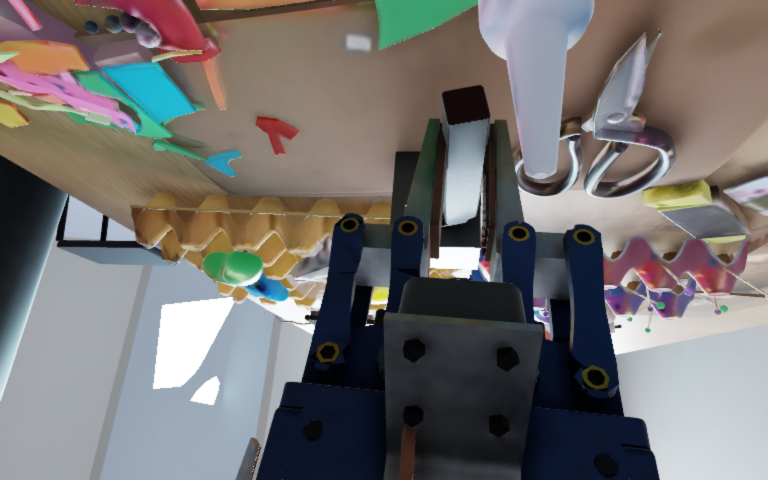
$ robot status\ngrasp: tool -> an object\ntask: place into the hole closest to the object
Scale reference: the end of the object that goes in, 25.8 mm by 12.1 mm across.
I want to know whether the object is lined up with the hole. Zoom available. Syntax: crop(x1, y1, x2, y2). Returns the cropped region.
crop(350, 110, 530, 290)
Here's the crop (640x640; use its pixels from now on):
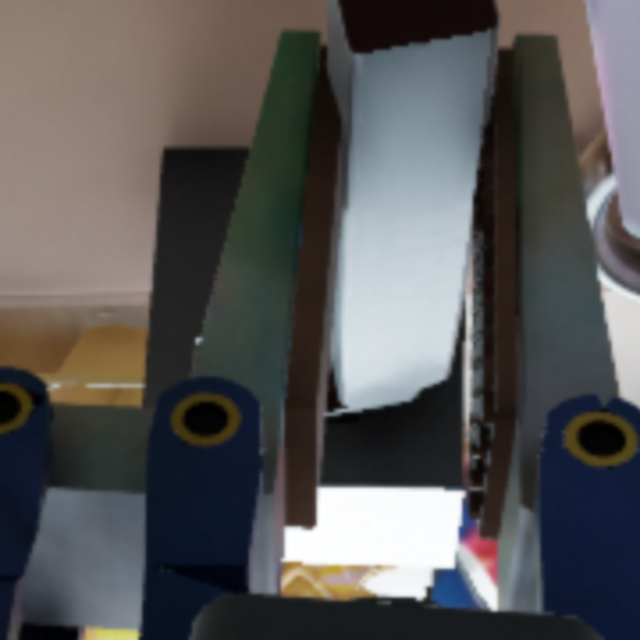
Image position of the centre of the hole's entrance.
(276, 380)
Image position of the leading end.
(366, 376)
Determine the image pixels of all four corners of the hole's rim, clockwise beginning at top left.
(194, 337), (363, 339), (360, 425), (188, 421)
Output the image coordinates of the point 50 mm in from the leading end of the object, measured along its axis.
(370, 276)
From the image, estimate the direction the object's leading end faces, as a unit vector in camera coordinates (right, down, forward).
[0.13, 0.23, 0.96]
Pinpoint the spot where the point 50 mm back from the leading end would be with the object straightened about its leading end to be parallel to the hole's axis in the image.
(362, 240)
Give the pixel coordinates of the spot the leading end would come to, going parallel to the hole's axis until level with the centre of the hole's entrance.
(366, 383)
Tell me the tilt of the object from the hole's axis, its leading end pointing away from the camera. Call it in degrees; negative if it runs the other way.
6.4
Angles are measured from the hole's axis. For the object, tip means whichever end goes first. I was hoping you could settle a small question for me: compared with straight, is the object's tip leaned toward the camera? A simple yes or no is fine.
No
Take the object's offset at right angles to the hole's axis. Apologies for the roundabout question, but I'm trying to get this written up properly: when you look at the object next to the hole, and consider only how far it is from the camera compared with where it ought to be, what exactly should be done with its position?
Move it farther from the camera
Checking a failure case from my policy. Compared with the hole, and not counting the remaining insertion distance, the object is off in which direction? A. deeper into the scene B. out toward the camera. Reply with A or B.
B
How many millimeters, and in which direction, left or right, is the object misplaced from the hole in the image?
15.3 mm, right
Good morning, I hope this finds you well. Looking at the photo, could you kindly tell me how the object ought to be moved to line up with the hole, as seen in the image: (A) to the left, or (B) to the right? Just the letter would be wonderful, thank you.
A
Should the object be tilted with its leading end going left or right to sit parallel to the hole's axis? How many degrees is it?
Right, 0.8°
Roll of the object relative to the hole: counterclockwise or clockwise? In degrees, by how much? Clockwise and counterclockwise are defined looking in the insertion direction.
Counterclockwise, 13.4°
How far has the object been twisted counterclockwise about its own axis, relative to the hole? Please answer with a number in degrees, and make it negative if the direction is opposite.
13.4
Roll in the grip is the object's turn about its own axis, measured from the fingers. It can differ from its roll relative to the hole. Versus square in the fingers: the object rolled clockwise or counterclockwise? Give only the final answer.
Counterclockwise
